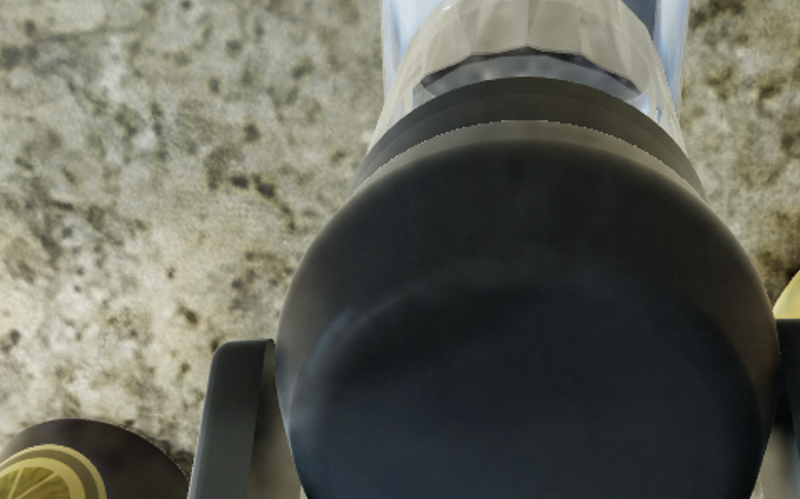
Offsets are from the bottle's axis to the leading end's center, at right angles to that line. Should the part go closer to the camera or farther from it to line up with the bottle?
Closer
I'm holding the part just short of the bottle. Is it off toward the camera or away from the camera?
It's off away from the camera.
